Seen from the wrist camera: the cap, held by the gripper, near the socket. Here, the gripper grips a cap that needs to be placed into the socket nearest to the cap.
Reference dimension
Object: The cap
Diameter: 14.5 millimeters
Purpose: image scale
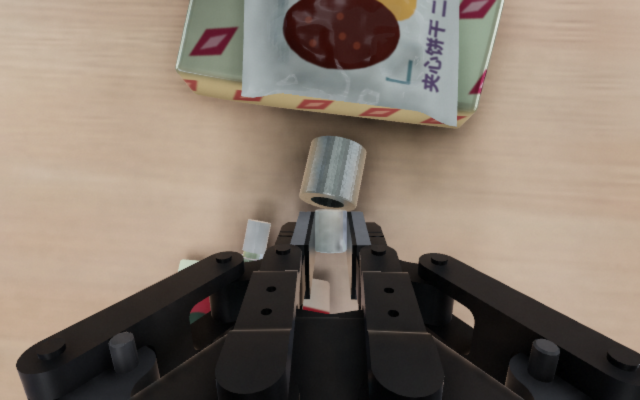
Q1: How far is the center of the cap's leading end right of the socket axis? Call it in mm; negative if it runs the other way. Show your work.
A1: Leading end at [330, 209], socket at [327, 202]
Gap along the axis ≈ 3.4 mm
Pushed straight in, it lands at [332, 202]
Its miss has a component of 4.9 px right
Scale that way ≈ 2.2 px/mm
Offset = 4.9 / 2.2 = 2.2 mm
So: 2.2
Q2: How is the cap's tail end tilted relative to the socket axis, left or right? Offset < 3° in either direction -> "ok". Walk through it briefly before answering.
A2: Leading end at [330, 209]
10 mm back along its center line: [330, 231]
If it were straight, that would be at [326, 231]
The difference has a component of 4.4 px right
At about 2.24 px/mm, that's 4.4 / 2.24 = 2.0 mm
Its tail end leans asin(2.0 / 10) = 12° that way, so its leading end points left
So: Right
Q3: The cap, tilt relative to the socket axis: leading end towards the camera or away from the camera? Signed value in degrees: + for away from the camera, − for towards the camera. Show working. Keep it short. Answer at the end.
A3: If it were straight, the cap would be seen about 77° from end-on
It's seen about 92° from end-on
Its tail end leans 92 - 77 = 15° away from the camera, so its leading end points towards the camera
So: -15
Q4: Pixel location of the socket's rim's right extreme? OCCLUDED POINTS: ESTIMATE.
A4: [344, 206]
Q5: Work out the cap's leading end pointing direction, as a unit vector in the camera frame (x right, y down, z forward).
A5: [0.01, -1.00, 0.00]
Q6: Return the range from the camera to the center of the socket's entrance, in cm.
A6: 16.3 cm
